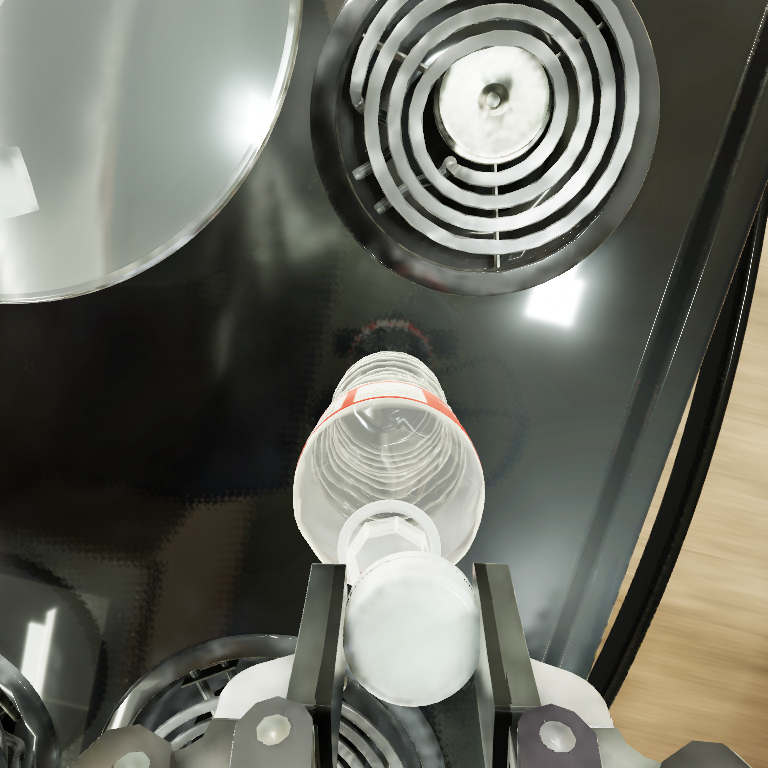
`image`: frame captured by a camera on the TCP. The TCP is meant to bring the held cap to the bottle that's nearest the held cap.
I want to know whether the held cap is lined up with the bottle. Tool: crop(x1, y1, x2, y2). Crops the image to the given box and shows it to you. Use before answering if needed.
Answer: crop(250, 410, 590, 750)
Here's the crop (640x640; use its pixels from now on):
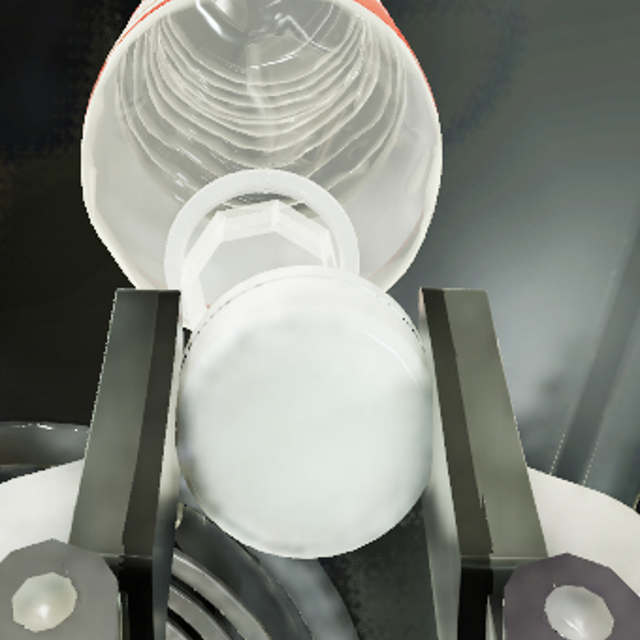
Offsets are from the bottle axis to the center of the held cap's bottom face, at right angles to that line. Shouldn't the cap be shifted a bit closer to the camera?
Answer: No
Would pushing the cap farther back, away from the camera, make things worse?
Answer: No
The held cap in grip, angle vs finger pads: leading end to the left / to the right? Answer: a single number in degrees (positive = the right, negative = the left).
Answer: 0.7
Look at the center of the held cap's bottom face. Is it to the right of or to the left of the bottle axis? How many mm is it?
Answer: 5 mm right
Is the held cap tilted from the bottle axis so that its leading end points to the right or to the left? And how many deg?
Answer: 0.7° right
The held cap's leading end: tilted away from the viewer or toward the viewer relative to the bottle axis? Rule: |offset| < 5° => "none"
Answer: Away
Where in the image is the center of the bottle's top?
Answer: (263, 298)
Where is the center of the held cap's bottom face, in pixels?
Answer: (304, 386)
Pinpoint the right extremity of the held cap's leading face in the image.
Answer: (431, 387)
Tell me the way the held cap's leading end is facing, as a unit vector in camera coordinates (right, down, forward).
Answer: [0.04, -0.05, 1.00]
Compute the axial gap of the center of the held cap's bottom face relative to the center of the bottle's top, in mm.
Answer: 32
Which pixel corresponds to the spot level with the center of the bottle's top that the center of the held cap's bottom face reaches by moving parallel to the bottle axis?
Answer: (299, 258)
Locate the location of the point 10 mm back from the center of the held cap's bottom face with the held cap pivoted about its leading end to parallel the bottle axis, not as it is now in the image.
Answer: (306, 440)
